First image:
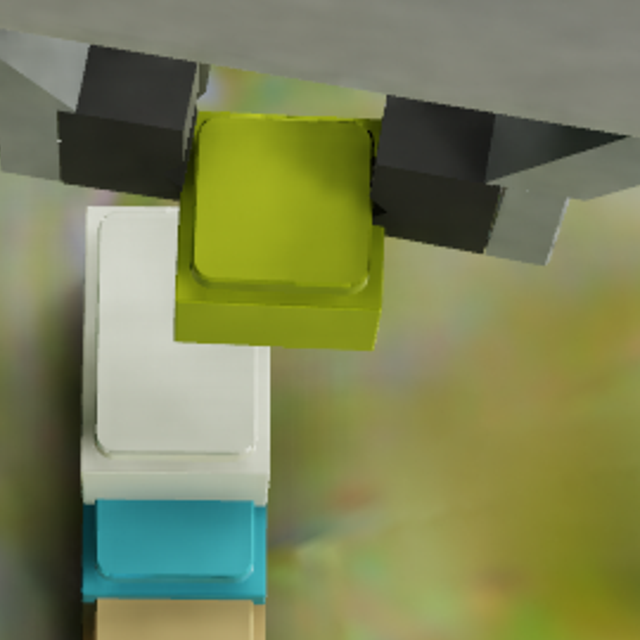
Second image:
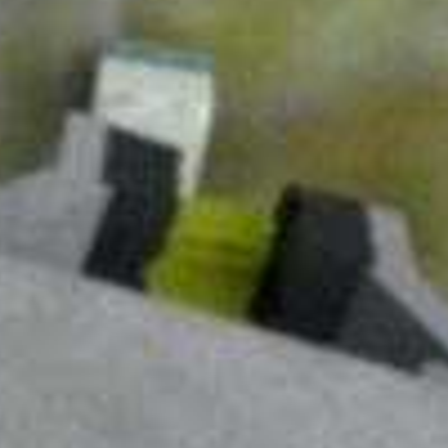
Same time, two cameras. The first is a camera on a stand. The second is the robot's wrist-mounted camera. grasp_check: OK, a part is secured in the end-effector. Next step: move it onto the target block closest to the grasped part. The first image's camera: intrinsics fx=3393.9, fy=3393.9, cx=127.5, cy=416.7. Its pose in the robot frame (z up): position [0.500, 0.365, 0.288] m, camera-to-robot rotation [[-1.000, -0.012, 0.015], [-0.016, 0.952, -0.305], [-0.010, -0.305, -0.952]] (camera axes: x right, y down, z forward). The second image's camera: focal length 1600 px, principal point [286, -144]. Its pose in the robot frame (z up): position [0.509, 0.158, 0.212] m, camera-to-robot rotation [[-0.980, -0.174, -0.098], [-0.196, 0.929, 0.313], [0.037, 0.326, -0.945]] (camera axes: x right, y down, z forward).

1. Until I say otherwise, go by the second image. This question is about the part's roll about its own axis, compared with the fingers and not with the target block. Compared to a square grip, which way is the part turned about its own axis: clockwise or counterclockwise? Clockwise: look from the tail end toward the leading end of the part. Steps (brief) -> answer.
Across its leading end, its midline runs from [133, 240] to [254, 262]
Square in the fingers, that would run from [135, 233] to [252, 268]
So it's rolled about 8° counterclockwise
Answer: counterclockwise
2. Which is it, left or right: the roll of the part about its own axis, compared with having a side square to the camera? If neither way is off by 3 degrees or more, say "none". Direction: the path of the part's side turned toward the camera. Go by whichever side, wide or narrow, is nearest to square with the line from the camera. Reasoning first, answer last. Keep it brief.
Across its leading end, its midline runs from [133, 240] to [254, 262]
Square to the camera, that would run from [132, 250] to [256, 251]
So it's rolled about 11° right
Answer: right
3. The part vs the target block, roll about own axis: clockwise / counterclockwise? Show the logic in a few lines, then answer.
Across its leading end, its midline runs from [133, 240] to [254, 262]
Matched to the target block, that would run from [133, 242] to [255, 260]
So it's rolled about 2° clockwise
Answer: clockwise
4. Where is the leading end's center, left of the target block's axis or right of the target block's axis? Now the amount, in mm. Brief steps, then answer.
Leading end at [194, 251], target block at [138, 180]
Gap along the axis ≈ 16.4 mm
Pushed straight on, it lands at [196, 184]
Its miss has a component of 58.1 px right
Scale that way ≈ 7.32 px/mm
Offset = 58.1 / 7.32 = 7.9 mm
Answer: 7.9 mm right
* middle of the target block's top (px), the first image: [176, 330]
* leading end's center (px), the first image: [277, 253]
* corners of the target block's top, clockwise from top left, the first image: [97, 208], [259, 210], [258, 455], [92, 453]
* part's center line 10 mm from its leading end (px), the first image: [282, 207]
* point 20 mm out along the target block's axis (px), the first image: [177, 246]
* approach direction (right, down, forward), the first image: [0.01, 0.30, 0.95]
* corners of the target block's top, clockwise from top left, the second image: [101, 102], [202, 119], [174, 255], [76, 241]
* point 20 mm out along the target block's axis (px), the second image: [130, 263]
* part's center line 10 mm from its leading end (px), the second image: [193, 296]
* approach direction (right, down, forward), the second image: [-0.04, -0.33, 0.94]
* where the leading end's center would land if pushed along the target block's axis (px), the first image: [271, 322]
